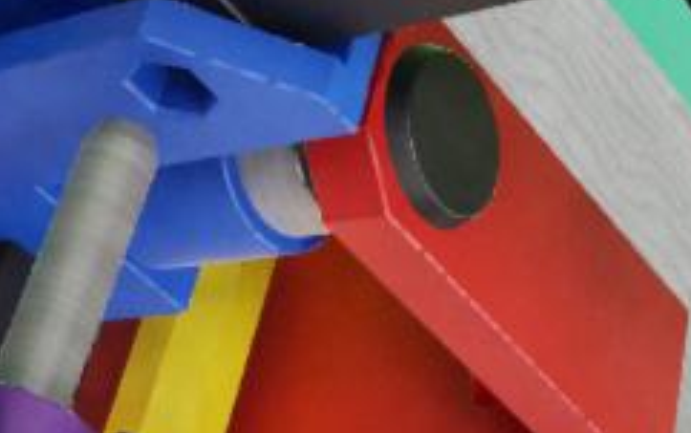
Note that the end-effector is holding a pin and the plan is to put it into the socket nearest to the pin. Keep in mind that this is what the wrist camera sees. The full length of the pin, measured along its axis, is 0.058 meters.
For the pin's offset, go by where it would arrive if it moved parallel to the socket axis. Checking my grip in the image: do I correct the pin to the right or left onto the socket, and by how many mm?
Right, 2.6 mm
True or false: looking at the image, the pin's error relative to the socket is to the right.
False
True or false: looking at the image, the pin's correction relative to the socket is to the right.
True
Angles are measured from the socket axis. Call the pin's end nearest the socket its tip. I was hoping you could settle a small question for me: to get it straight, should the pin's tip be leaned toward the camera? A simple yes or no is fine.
No
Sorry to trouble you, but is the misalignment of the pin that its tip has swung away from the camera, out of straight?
No
